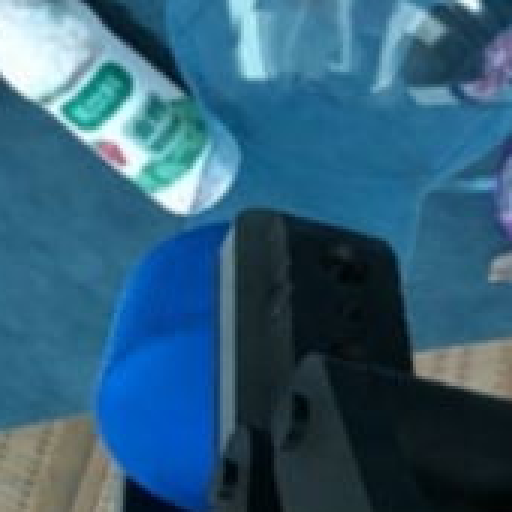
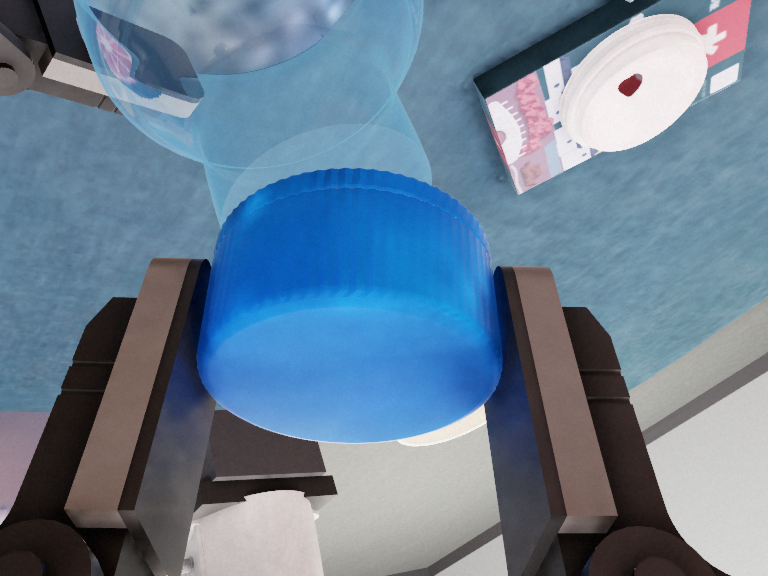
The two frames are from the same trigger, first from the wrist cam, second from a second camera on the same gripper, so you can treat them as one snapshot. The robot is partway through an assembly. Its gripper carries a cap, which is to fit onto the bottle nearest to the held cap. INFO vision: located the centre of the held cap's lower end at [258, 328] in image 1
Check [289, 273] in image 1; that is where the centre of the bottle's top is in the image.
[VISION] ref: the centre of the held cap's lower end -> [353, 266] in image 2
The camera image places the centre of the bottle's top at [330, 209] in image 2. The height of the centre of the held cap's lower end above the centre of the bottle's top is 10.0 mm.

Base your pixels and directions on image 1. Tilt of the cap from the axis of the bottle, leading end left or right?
Left
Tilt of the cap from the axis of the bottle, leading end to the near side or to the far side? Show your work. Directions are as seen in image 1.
If it were straight, the cap would be seen about 62° from end-on
It's seen about 45° from end-on
Its rear end leans 62 - 45 = 17° to the near side, so its leading end points to the far side
Answer: Far side
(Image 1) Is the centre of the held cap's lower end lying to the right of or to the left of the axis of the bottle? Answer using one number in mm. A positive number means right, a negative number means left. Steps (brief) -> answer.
Leading end at [258, 328], bottle at [289, 273]
Gap along the axis ≈ 10.0 mm
Pushed straight on, it lands at [273, 270]
Its miss has a component of 16.0 px left
Scale that way ≈ 6.73 px/mm
Offset = 16.0 / 6.73 = 2.4 mm
Answer: -2.4
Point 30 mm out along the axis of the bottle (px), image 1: [242, 457]
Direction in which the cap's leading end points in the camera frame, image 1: [0.09, -0.64, 0.76]
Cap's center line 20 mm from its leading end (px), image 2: [350, 385]
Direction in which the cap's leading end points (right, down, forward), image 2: [-0.01, -0.80, 0.59]
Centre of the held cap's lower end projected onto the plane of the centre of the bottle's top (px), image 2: [335, 218]
